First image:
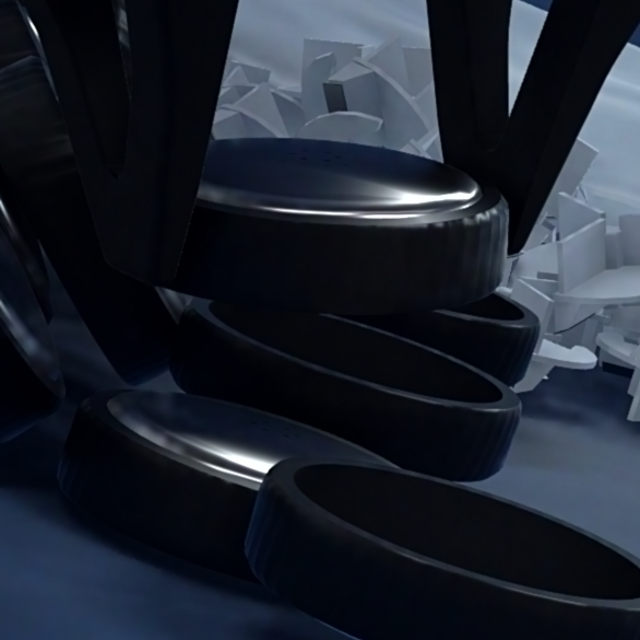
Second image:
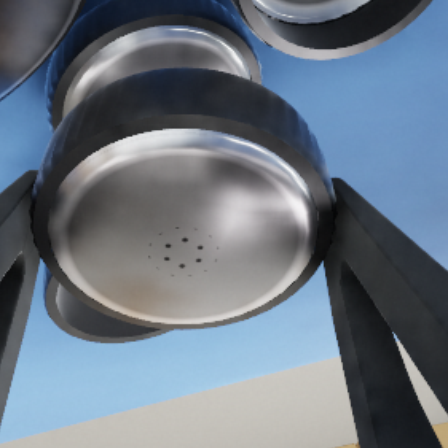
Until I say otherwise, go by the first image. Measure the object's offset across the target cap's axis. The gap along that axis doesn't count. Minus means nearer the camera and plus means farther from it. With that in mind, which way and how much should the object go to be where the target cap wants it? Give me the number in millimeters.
-2 mm
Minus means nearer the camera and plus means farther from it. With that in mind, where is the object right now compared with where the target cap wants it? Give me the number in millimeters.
+2 mm
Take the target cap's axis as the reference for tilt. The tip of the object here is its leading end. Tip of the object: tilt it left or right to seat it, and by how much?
Left by 13°
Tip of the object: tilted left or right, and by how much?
Right by 13°
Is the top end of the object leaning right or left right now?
Left
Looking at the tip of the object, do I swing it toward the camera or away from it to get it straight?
Toward
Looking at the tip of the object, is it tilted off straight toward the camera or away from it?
Away
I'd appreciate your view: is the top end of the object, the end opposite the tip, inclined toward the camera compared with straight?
Yes
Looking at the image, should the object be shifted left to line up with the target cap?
No
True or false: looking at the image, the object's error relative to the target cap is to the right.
False
